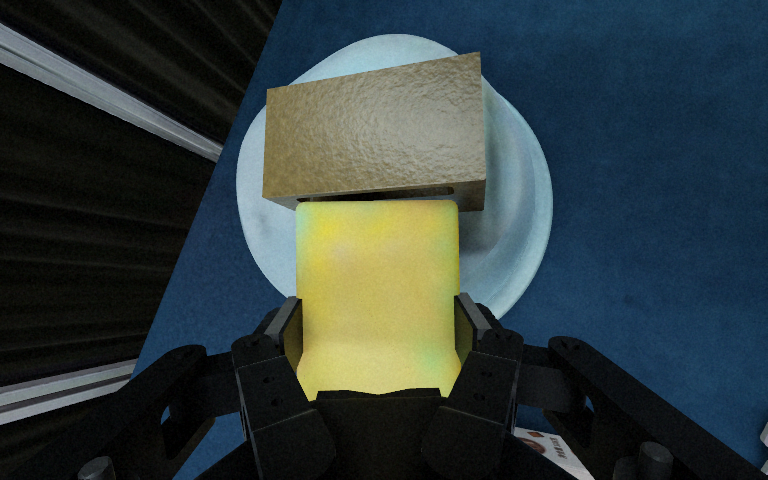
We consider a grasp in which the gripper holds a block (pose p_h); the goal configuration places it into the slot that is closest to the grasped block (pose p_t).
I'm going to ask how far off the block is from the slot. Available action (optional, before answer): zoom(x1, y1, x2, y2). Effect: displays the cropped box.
zoom(210, 70, 620, 480)
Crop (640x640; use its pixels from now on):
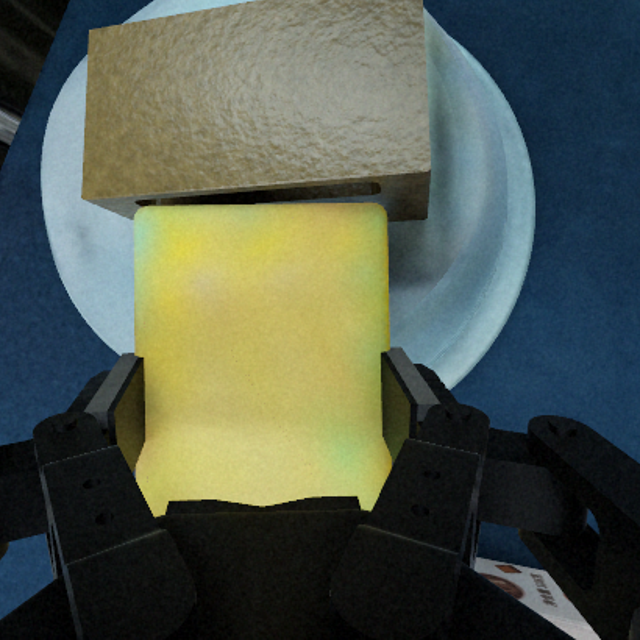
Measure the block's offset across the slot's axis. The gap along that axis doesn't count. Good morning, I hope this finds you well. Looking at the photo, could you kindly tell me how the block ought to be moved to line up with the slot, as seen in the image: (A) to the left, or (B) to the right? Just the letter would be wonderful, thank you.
A
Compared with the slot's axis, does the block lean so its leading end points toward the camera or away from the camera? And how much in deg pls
toward, 7.7 degrees
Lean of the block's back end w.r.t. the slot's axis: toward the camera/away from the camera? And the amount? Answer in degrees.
away, 7.7 degrees
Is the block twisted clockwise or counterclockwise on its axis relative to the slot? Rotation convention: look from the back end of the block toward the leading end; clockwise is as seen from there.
clockwise
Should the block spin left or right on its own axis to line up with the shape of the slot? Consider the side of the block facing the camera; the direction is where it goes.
left
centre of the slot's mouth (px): (253, 197)
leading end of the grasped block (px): (261, 204)
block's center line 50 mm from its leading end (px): (262, 381)
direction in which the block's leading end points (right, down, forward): [-0.01, -1.00, 0.01]
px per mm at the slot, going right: 3.4
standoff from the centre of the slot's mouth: 3.0 mm
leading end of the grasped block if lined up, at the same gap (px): (253, 207)
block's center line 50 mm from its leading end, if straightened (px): (261, 385)
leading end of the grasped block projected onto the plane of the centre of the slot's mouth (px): (261, 194)
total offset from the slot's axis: 4.0 mm
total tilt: 7.7 degrees
